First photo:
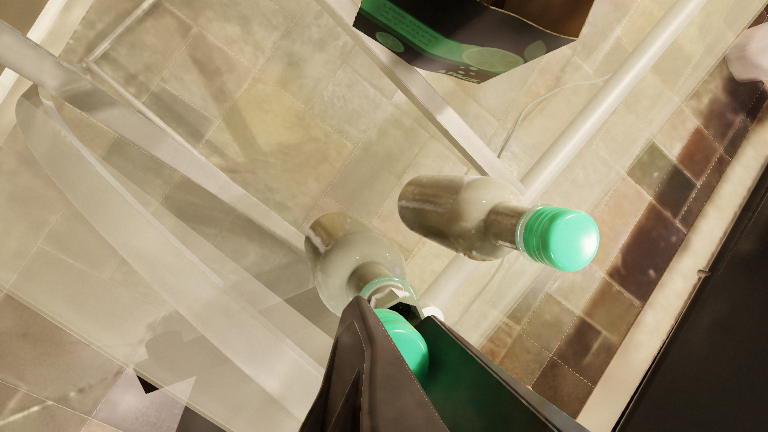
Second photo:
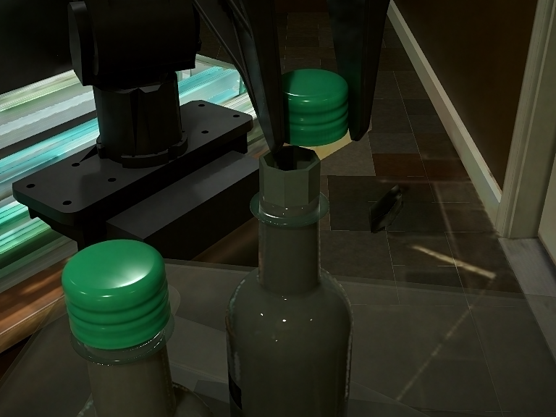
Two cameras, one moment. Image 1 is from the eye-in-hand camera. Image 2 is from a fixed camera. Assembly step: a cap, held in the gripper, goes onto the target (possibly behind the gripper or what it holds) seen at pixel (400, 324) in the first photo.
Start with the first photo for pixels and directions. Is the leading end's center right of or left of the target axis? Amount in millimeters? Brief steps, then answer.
Leading end at (377, 345), target at (400, 324)
Gap along the axis ≈ 6.7 mm
Pushed straight on, it lands at (372, 336)
Its miss has a component of 27.9 px left
Scale that way ≈ 2.69 px/mm
Offset = 27.9 / 2.69 = 10.4 mm
Answer: Left, 10.4 mm
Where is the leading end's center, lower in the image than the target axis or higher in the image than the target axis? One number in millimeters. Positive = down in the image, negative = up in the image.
3.6
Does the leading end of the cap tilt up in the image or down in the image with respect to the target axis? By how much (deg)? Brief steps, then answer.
Leading end at (377, 345)
10 mm back along its center line: (386, 357)
If it were straight, that would be at (385, 358)
The difference has a component of 0.9 px up in the image
At about 2.98 px/mm, that's 0.9 / 2.98 = 0.3 mm
Its rear end leans asin(0.3 / 10) = 2° that way, so its leading end points down in the image
Answer: Down, 2°
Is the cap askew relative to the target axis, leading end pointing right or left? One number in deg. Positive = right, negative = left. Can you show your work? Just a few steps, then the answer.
Leading end at (377, 345)
10 mm back along its center line: (386, 357)
If it were straight, that would be at (385, 358)
The difference has a component of 1.7 px right
At about 3.06 px/mm, that's 1.7 / 3.06 = 0.6 mm
Its rear end leans asin(0.6 / 10) = 3° that way, so its leading end points left
Answer: -3
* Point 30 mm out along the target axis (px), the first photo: (431, 364)
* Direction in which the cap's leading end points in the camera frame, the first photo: [-0.31, -0.09, 0.95]
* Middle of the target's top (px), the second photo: (289, 158)
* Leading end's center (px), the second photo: (309, 128)
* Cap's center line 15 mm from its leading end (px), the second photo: (308, 86)
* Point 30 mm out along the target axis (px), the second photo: (289, 70)
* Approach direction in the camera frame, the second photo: [0.01, 0.86, 0.52]
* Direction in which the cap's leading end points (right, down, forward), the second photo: [0.04, 0.83, 0.56]
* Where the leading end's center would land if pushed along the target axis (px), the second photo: (309, 146)
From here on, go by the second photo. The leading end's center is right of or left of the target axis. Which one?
Right
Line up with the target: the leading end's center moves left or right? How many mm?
Left, 6.4 mm
